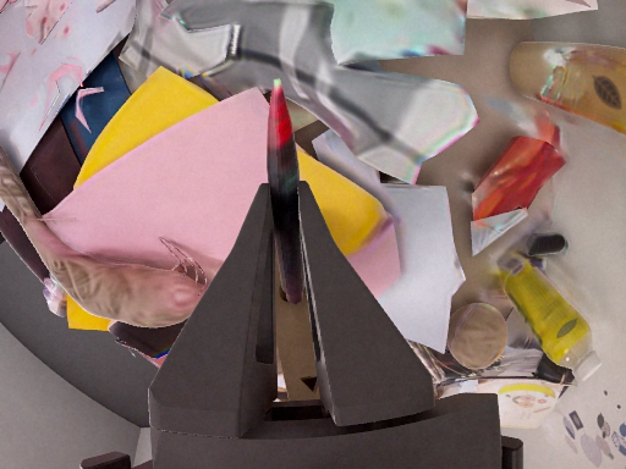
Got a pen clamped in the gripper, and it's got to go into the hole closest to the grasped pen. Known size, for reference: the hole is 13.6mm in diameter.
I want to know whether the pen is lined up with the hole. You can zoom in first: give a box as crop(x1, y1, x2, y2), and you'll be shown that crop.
crop(240, 250, 370, 380)
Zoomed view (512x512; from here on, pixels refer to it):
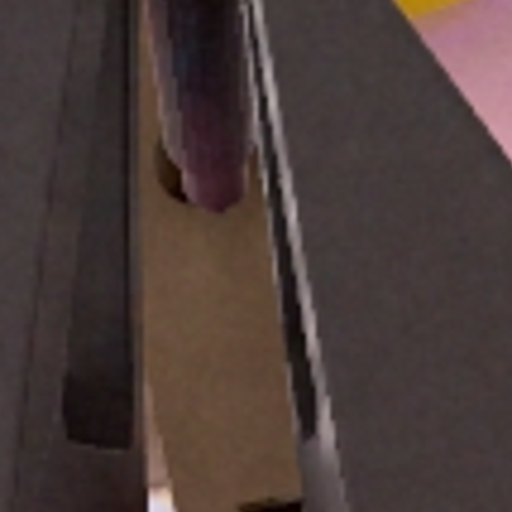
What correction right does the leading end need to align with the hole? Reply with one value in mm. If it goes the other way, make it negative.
-2.7
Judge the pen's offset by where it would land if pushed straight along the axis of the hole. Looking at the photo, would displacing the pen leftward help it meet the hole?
Yes
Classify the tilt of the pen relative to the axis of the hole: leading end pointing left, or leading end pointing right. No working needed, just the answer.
right
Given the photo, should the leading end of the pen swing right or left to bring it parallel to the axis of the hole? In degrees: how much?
left, 4 degrees
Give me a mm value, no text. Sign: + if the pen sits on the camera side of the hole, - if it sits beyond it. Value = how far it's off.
7.6
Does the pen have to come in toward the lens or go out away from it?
out
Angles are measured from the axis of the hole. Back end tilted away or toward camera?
away
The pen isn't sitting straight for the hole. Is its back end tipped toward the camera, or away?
Away
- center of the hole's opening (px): (199, 161)
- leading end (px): (218, 210)
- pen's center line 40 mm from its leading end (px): (199, 25)
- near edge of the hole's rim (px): (199, 206)
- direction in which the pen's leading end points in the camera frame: [0.01, 0.71, 0.70]
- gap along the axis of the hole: 0.2 mm
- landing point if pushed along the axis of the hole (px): (218, 211)
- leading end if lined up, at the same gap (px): (199, 160)
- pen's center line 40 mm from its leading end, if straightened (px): (222, 95)
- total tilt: 14 degrees
